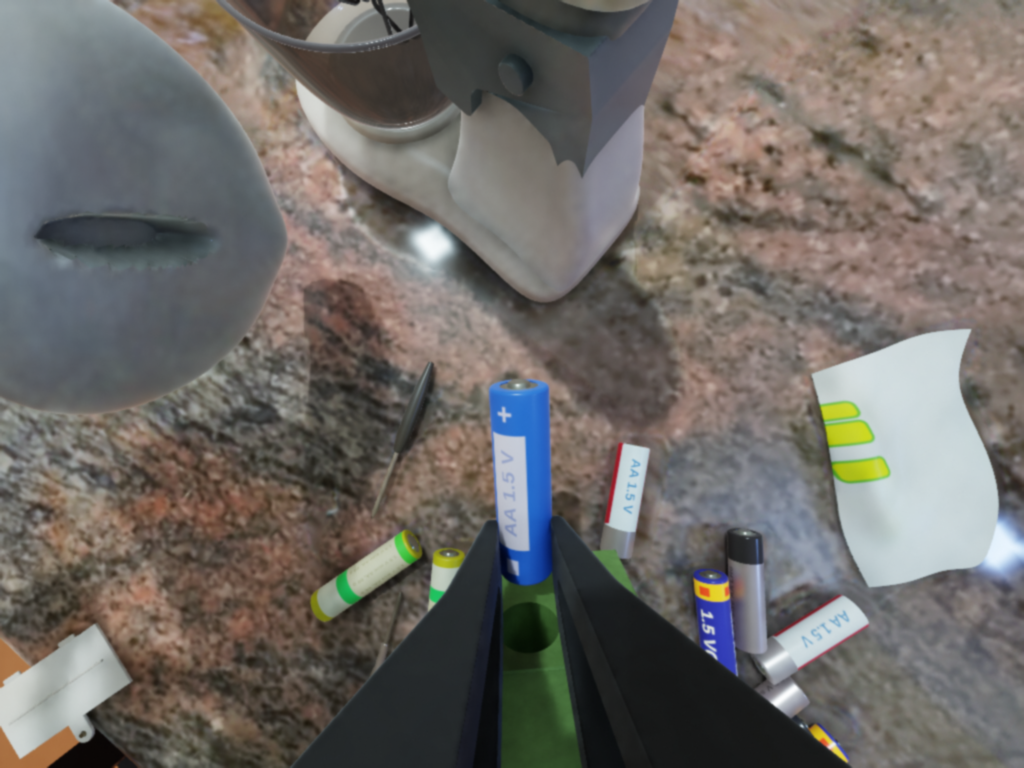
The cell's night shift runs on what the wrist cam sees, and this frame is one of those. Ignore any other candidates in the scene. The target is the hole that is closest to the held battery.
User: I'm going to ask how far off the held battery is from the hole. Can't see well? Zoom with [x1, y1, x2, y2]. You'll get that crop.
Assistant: [370, 390, 700, 720]
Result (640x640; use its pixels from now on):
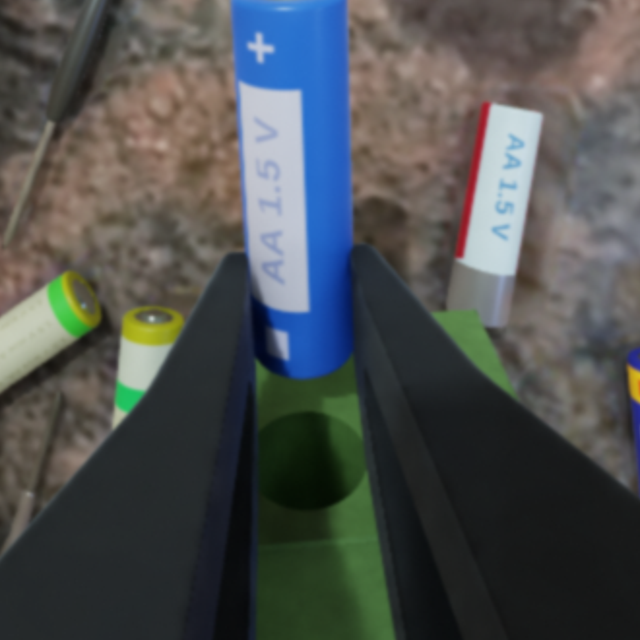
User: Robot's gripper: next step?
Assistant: It's lined up and straight, so guide it straight in.
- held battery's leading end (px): (303, 346)
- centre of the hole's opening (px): (306, 457)
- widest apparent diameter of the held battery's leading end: 104 px
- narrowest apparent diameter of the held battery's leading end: 71 px
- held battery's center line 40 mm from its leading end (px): (291, 65)
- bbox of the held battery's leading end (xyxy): [251, 313, 355, 384]
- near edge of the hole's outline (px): (309, 510)
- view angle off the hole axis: 45°
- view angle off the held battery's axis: 52°
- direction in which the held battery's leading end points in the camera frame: [0.04, 0.97, 0.23]
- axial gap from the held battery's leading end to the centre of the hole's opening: 18.5 mm
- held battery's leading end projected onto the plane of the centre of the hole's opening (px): (309, 460)
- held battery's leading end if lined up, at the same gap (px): (300, 344)
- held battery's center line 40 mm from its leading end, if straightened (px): (288, 65)
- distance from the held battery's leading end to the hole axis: 0.6 mm
